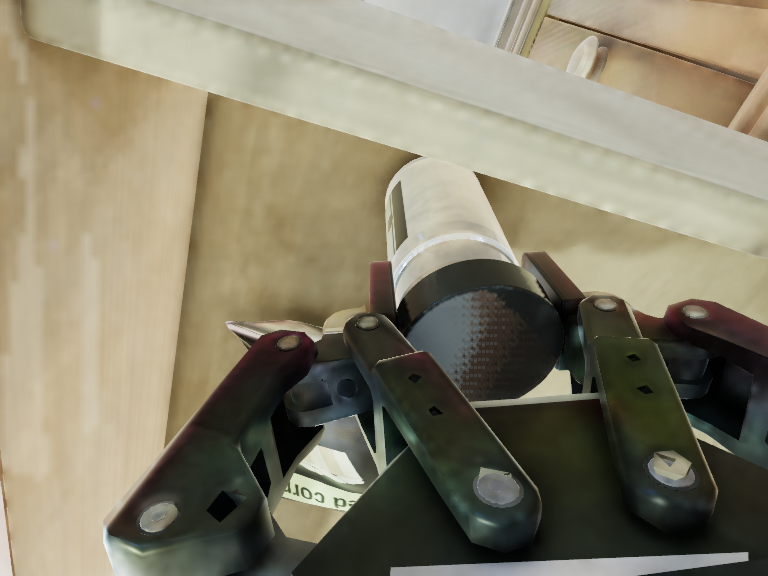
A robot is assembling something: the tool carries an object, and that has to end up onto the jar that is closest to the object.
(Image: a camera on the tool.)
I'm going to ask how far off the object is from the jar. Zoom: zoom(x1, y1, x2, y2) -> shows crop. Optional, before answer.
zoom(300, 230, 540, 470)
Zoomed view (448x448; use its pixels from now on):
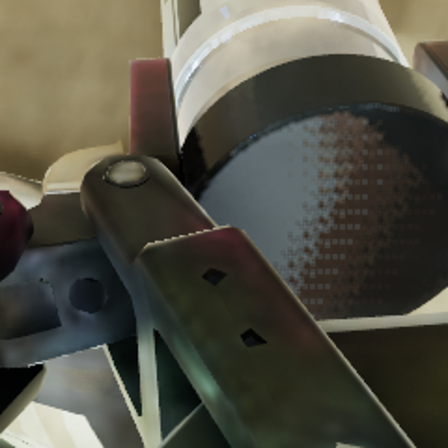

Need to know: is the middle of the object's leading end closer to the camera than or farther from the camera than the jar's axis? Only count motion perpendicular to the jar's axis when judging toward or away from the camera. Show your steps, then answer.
Leading end at [318, 177], jar at [303, 163]
Gap along the axis ≈ 7.7 mm
Pushed straight on, it lands at [310, 148]
Its miss has a component of 12.4 px closer to the camera
Scale that way ≈ 5.13 px/mm
Offset = 12.4 / 5.13 = 2.4 mm
Answer: Closer

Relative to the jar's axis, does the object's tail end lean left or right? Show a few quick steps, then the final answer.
Leading end at [318, 177]
10 mm back along its center line: [333, 222]
If it were straight, that would be at [328, 219]
The difference has a component of 4.5 px right
At about 7.12 px/mm, that's 4.5 / 7.12 = 0.6 mm
Its tail end leans asin(0.6 / 10) = 3° that way, so its leading end points left
Answer: Right

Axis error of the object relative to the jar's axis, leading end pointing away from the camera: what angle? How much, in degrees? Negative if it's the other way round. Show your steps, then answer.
Leading end at [318, 177]
10 mm back along its center line: [333, 222]
If it were straight, that would be at [328, 219]
The difference has a component of 4.1 px farther from the camera
At about 5.46 px/mm, that's 4.1 / 5.46 = 0.8 mm
Its tail end leans asin(0.8 / 10) = 5° that way, so its leading end points closer to the camera
Answer: -5

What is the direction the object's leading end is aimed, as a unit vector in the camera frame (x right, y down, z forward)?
[-0.09, -0.58, 0.81]
